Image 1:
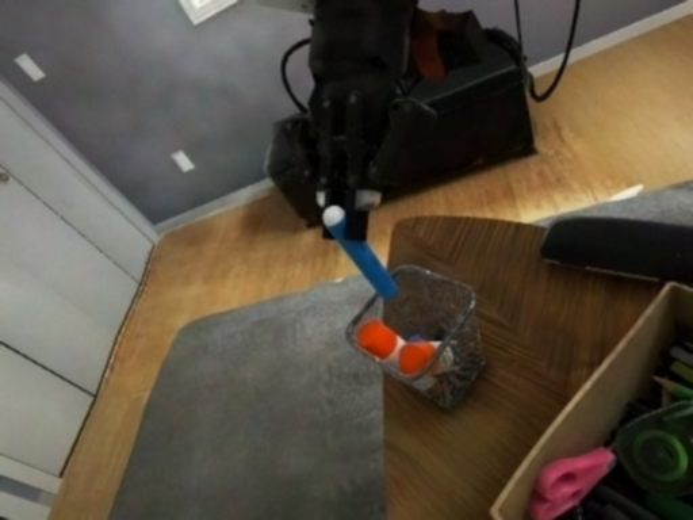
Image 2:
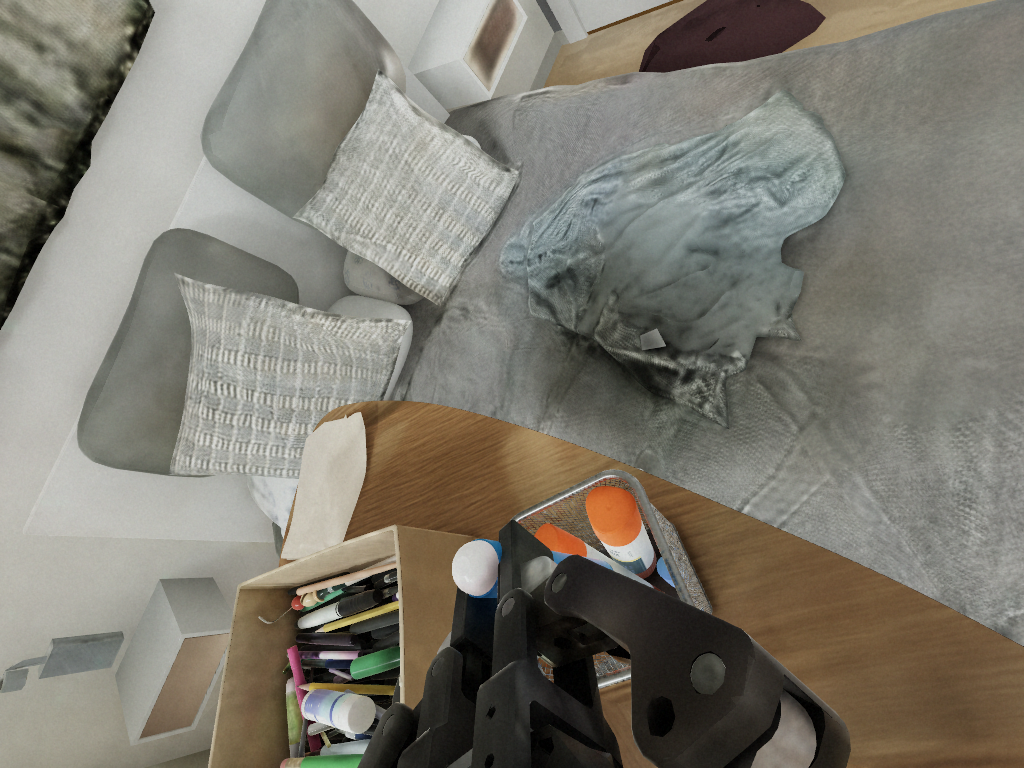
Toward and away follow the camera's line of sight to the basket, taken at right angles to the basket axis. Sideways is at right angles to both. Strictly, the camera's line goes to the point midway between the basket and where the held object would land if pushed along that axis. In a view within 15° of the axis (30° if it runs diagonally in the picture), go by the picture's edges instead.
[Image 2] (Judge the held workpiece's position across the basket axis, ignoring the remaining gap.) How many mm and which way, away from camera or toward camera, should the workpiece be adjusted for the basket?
17.1 mm away from the camera.

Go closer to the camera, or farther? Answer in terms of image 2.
Farther.

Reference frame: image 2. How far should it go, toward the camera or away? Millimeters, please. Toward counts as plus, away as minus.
-17.1 mm
